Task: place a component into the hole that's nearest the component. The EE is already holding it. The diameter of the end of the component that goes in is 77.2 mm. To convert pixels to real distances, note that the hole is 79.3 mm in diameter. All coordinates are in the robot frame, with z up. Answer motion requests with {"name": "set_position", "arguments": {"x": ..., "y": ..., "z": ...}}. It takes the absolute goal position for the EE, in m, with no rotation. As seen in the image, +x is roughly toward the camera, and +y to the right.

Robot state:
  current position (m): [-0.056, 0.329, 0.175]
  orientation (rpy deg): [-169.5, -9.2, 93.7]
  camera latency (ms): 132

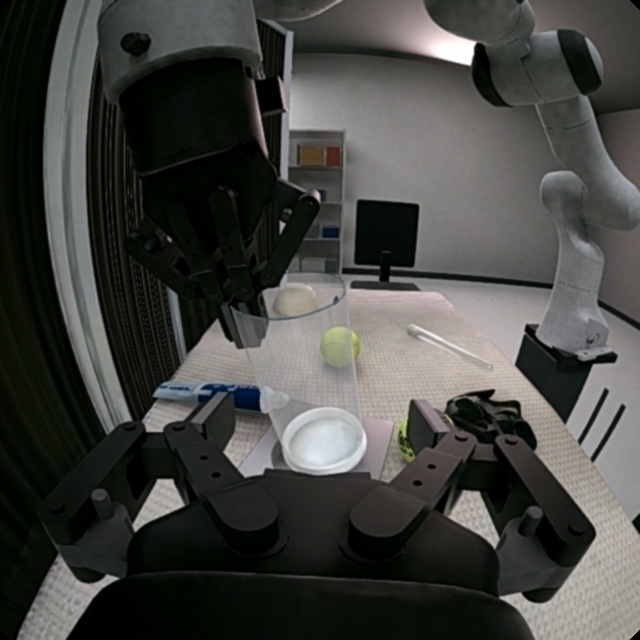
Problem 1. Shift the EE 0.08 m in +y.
{"name": "set_position", "arguments": {"x": -0.056, "y": 0.409, "z": 0.175}}
